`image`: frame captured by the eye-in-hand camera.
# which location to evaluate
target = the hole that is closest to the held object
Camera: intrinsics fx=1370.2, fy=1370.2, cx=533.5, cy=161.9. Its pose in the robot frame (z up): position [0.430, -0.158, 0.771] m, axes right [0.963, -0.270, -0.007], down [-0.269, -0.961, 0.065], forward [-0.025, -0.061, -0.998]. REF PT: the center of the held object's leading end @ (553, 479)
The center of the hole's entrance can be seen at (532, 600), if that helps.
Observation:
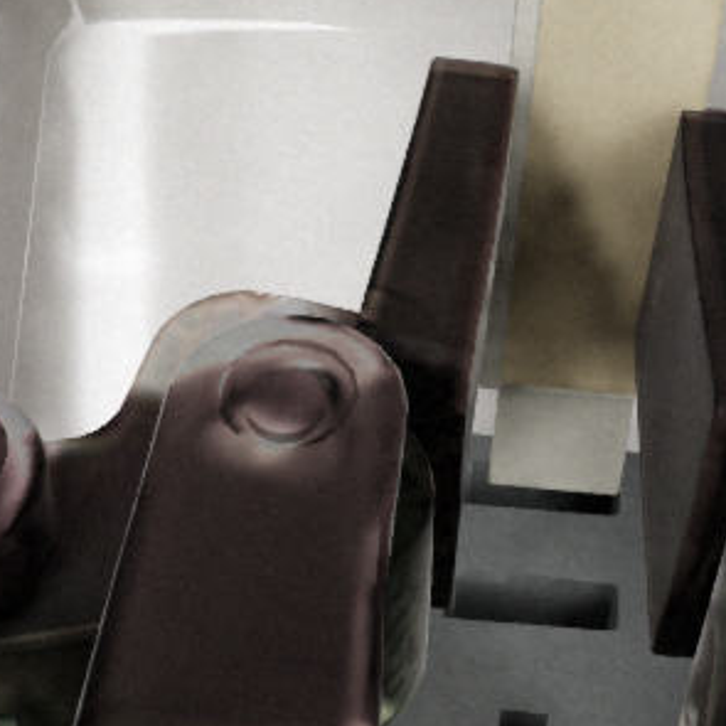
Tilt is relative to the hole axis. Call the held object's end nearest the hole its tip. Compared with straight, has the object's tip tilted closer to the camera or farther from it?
Closer to the camera.
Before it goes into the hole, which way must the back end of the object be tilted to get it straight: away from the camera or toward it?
The back end must be tilted 3.1° toward the camera.
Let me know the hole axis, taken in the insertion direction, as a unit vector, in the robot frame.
[-0.33, -0.80, -0.49]
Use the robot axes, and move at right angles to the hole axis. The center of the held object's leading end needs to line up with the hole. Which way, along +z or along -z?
+z
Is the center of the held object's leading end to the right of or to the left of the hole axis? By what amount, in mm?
0.2 mm right
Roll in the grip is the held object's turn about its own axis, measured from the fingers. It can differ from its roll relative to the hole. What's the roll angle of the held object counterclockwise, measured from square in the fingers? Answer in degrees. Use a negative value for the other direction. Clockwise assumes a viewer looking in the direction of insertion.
0.0
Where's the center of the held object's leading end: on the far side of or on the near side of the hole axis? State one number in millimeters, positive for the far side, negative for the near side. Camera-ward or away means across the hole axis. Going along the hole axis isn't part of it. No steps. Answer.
4.1
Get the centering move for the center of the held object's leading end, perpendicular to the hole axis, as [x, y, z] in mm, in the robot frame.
[-1.2, -1.7, 3.5]
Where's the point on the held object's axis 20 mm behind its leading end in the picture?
(577, 304)
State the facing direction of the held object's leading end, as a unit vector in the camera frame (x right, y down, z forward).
[-0.09, 0.86, 0.50]
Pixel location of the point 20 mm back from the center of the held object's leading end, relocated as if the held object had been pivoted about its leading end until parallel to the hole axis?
(578, 312)
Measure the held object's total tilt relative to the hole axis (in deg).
3.2
